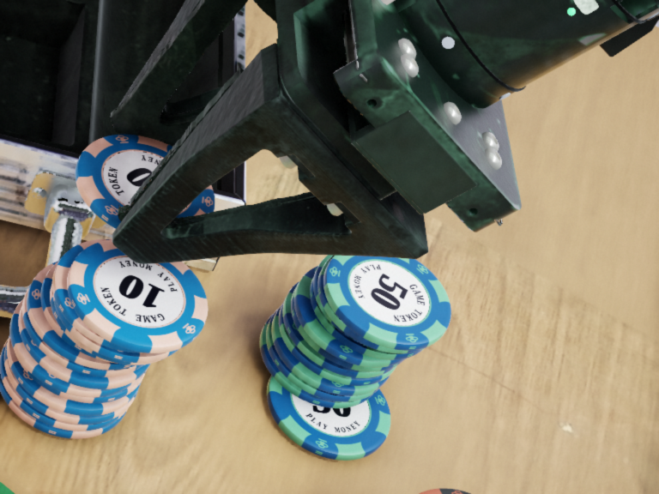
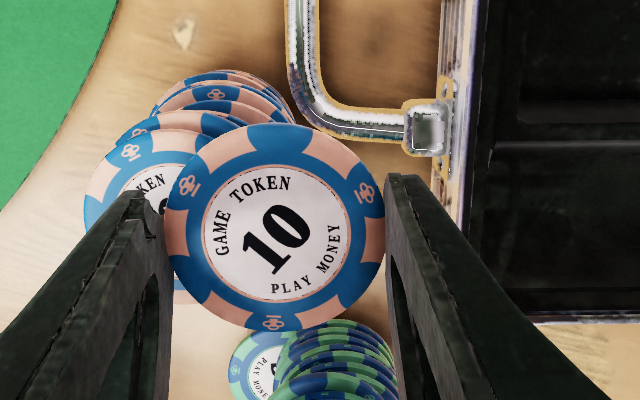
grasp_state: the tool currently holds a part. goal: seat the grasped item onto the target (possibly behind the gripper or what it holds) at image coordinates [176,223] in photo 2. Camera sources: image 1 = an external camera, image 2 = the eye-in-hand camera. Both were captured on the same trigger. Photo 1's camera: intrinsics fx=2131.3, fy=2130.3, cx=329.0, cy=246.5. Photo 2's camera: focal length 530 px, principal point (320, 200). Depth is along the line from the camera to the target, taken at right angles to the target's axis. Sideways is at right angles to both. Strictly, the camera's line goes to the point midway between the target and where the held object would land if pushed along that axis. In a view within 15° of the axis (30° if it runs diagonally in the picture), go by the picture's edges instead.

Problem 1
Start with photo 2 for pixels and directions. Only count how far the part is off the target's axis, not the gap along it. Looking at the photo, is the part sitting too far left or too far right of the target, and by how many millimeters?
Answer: Too far right, 18.4 mm
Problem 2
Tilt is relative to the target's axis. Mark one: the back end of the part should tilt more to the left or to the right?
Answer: left
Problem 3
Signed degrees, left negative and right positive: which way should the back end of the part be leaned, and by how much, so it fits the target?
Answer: -2°
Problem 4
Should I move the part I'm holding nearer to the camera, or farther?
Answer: I should move it farther.
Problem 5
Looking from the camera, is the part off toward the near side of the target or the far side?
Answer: Near side
